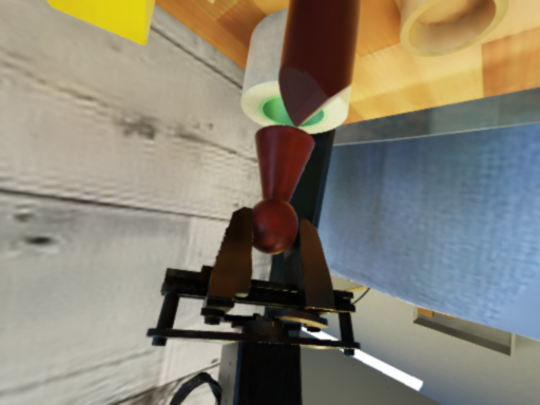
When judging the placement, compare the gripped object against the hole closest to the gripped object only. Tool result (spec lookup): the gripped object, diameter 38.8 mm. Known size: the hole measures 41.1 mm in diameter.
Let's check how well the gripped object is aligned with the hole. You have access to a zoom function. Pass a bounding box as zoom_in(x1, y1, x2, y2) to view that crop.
zoom_in(170, 0, 440, 270)
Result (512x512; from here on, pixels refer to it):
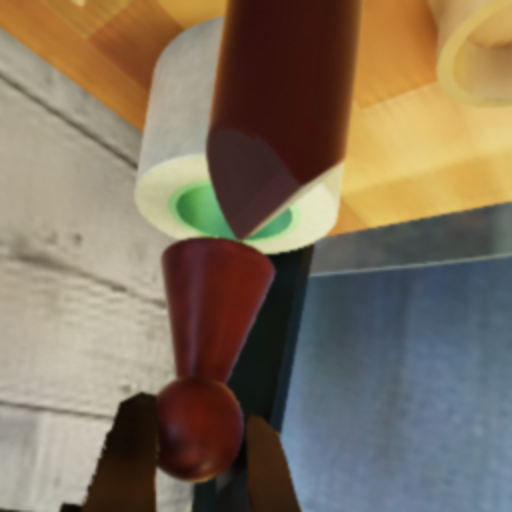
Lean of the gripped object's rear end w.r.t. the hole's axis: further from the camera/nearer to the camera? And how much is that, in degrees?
8° nearer
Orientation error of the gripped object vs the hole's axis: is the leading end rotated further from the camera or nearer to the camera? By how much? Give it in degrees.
8° further
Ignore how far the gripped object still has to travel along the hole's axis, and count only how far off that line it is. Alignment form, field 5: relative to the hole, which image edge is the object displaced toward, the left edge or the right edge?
Left edge
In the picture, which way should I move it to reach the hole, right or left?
right
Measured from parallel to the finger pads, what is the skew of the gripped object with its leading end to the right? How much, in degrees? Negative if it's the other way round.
-1
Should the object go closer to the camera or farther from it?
Farther
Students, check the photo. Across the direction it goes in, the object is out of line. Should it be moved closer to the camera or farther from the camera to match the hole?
Farther
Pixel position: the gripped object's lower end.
(217, 266)
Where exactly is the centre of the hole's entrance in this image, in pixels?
(233, 215)
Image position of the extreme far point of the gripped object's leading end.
(214, 290)
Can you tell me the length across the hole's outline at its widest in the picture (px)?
117
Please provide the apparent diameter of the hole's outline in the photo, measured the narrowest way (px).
55
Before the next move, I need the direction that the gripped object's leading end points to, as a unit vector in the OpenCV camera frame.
[0.14, -0.97, 0.22]
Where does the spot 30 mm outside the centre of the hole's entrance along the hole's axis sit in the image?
(222, 297)
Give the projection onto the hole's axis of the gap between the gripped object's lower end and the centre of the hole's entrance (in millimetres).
21.2
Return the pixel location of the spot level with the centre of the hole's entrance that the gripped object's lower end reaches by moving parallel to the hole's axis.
(225, 207)
